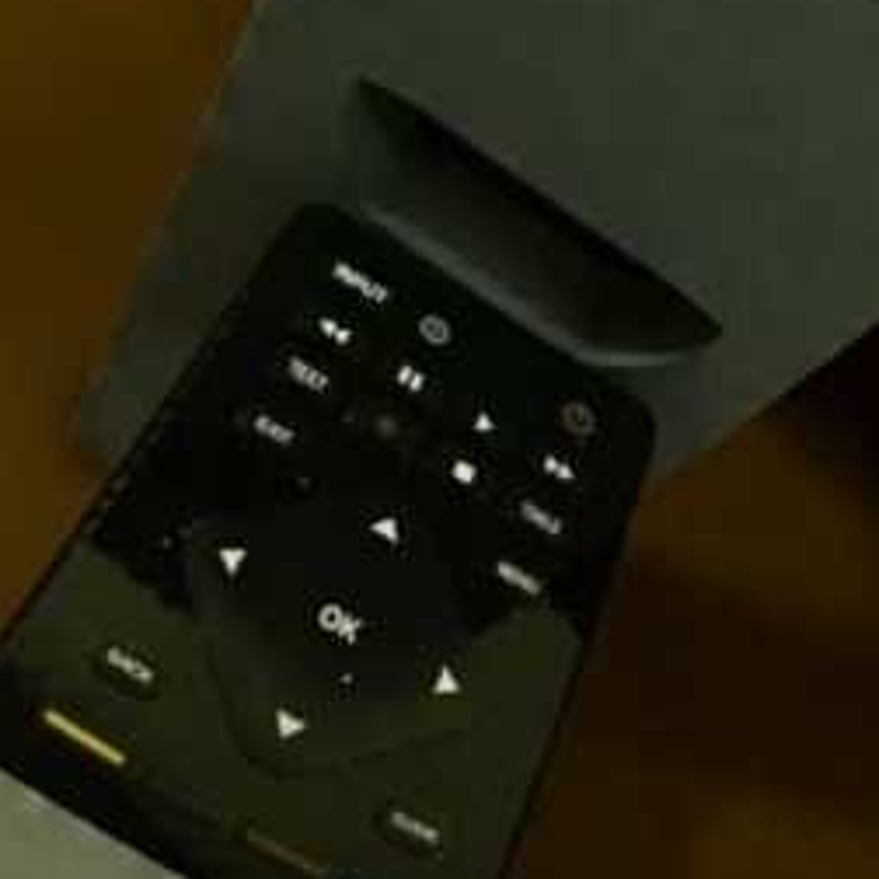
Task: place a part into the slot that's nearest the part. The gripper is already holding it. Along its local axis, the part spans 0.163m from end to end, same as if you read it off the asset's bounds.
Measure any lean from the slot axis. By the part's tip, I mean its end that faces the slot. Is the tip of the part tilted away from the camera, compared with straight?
Yes

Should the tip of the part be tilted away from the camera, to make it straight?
No

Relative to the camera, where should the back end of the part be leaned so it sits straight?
Away from the camera

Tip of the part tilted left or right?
Left

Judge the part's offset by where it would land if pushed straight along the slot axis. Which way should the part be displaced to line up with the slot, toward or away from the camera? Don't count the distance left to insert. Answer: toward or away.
toward
